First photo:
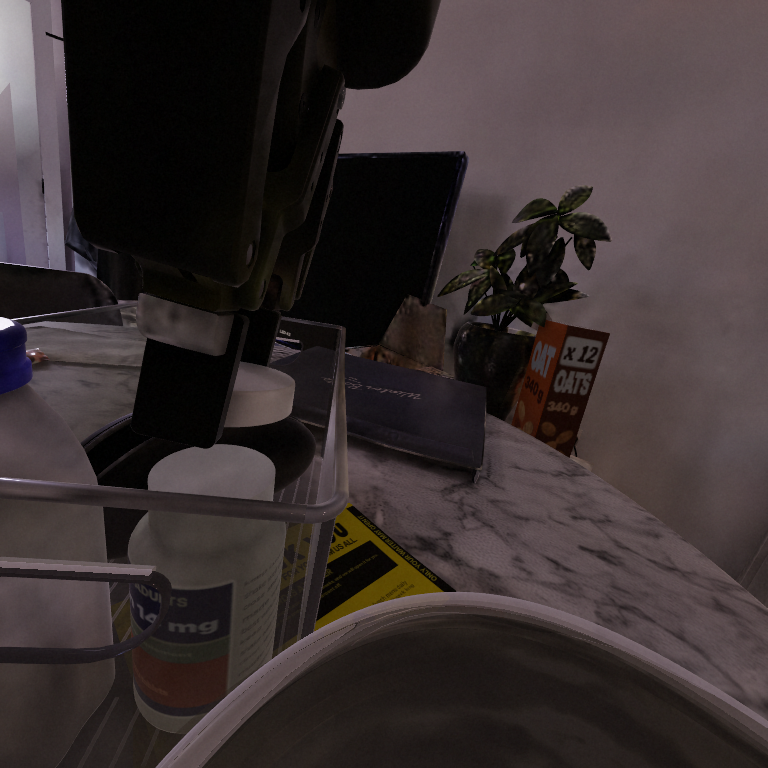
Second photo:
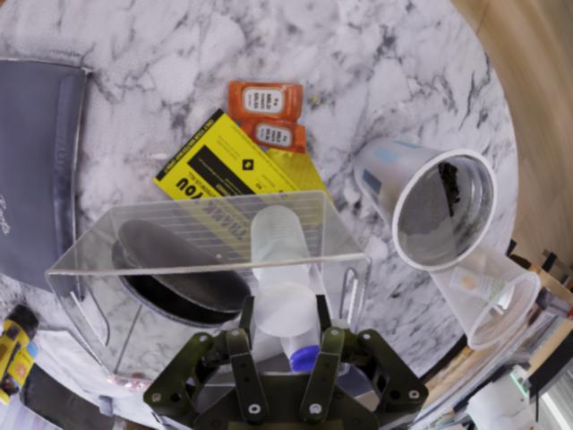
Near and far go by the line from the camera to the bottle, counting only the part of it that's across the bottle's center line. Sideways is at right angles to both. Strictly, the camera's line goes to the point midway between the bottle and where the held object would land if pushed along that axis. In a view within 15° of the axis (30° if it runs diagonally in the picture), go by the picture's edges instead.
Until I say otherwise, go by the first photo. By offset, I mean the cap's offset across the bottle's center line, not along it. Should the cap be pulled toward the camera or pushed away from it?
pulled
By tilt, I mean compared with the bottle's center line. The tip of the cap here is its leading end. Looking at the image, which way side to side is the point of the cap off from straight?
Left
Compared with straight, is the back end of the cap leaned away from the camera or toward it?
Away from the camera
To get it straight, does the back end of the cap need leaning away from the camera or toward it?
Toward the camera
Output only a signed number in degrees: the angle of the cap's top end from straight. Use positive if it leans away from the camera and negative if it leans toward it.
4.7
